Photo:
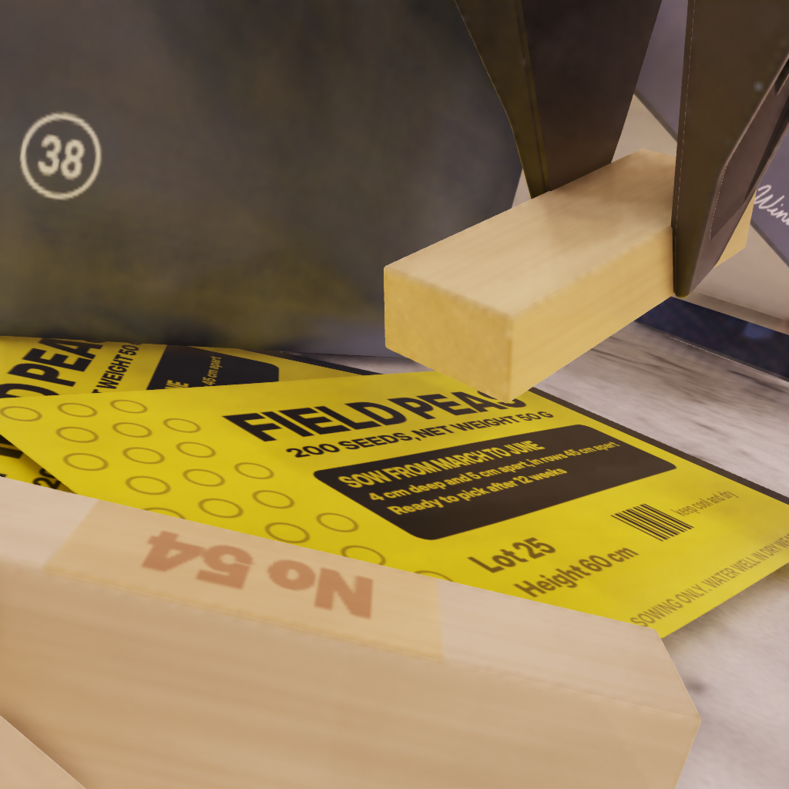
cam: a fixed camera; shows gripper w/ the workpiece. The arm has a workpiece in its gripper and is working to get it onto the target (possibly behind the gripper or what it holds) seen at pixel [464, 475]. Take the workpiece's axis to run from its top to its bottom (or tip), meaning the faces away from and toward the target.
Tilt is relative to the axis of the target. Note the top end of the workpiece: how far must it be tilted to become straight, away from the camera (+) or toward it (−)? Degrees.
20°

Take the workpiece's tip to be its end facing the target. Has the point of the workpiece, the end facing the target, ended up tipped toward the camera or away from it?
Away from it

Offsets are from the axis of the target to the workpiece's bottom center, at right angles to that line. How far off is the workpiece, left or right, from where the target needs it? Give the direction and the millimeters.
11.0 mm right

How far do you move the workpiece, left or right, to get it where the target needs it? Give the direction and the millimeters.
11.0 mm left

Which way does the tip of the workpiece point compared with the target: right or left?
Right
